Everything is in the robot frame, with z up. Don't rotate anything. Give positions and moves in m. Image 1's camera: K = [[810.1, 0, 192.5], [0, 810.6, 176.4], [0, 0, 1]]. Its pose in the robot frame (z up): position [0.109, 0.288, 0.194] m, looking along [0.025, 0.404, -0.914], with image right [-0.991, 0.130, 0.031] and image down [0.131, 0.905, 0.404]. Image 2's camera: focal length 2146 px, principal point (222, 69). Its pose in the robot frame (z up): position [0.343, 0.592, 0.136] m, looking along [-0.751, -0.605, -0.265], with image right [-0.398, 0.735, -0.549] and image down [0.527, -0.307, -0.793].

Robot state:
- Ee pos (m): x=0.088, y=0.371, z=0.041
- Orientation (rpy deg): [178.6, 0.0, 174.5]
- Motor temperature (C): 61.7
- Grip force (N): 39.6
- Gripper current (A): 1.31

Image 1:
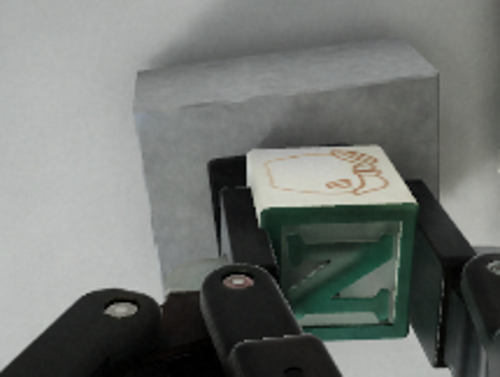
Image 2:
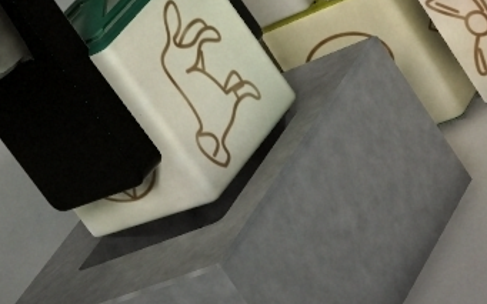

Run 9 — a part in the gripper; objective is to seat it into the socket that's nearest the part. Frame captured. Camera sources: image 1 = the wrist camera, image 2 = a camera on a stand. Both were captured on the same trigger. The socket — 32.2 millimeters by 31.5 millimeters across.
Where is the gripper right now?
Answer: x=0.088, y=0.371, z=0.041
